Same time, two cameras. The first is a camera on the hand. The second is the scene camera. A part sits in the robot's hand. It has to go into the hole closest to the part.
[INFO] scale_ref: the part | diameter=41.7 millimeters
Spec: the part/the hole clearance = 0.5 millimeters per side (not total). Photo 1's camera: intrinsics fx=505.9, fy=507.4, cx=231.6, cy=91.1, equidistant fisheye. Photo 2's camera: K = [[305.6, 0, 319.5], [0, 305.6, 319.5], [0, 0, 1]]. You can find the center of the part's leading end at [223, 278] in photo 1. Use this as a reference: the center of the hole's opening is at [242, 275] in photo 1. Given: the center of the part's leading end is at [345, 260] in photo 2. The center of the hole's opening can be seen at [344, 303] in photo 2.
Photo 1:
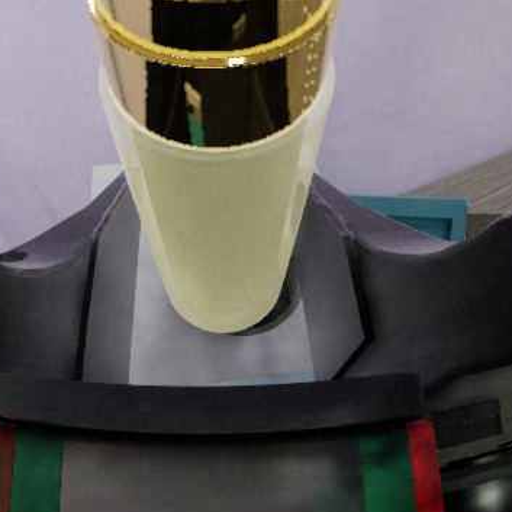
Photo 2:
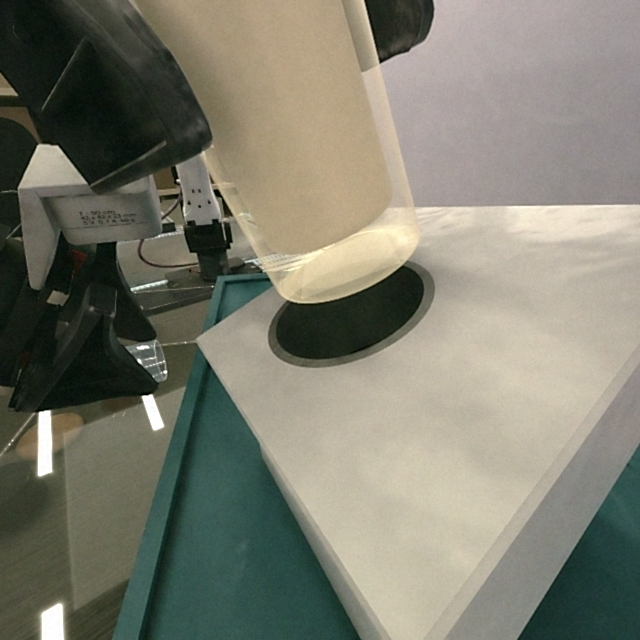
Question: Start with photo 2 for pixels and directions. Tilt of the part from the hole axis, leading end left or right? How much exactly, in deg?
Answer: right, 1°
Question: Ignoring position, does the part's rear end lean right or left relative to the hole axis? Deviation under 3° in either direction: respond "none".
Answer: none
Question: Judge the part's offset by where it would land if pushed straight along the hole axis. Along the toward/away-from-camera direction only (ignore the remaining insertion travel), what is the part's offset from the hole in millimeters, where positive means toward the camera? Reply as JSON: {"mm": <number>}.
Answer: {"mm": -6.7}
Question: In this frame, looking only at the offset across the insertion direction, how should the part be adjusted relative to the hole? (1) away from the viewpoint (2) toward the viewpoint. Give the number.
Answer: 2
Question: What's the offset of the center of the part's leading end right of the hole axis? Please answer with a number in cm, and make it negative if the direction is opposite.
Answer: +0.46
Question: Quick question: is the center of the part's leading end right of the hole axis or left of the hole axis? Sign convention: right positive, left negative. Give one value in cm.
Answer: +0.46
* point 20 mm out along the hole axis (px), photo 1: [242, 255]
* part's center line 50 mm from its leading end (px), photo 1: [221, 218]
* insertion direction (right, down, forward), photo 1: [0.01, 0.65, 0.76]
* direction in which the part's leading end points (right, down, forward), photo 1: [0.00, 0.65, 0.76]
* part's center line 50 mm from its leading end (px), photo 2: [256, 40]
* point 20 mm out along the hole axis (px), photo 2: [317, 239]
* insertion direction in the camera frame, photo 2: [0.38, 0.76, 0.53]
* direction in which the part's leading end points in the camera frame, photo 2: [0.39, 0.76, 0.52]
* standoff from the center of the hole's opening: 0.91 cm
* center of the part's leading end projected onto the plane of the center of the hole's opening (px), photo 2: [355, 286]
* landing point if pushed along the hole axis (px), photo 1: [224, 286]
